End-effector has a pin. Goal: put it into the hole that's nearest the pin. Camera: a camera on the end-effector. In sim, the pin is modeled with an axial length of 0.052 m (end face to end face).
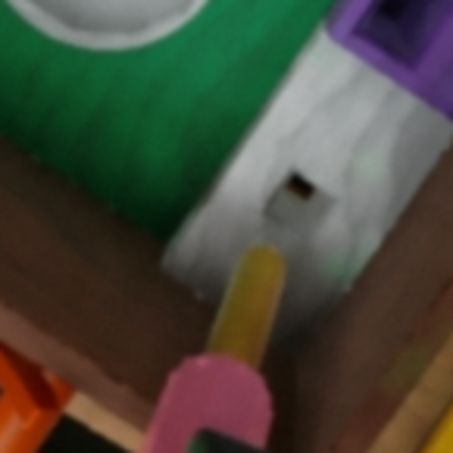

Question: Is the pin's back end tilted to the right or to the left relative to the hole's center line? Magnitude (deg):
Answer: Left, 8 degrees
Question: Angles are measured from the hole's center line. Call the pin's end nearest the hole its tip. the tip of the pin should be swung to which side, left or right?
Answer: left
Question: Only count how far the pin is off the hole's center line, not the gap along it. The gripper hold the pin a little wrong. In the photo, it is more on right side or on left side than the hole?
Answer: Left side
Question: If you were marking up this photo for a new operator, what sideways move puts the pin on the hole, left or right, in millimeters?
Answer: Right, 5 mm
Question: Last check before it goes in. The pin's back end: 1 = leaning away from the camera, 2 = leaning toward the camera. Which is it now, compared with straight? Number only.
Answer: 1
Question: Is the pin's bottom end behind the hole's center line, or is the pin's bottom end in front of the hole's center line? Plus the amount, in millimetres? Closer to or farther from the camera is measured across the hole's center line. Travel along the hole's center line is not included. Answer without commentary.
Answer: In front, 1 mm
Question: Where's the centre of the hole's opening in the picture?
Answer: (301, 206)
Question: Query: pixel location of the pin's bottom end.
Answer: (266, 255)
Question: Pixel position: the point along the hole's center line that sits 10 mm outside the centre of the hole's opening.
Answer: (300, 229)
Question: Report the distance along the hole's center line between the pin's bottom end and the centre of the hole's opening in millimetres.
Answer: 22 mm
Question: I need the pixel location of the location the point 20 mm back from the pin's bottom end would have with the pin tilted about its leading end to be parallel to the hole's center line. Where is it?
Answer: (260, 319)
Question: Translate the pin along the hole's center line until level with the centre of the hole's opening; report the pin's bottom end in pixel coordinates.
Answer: (270, 200)
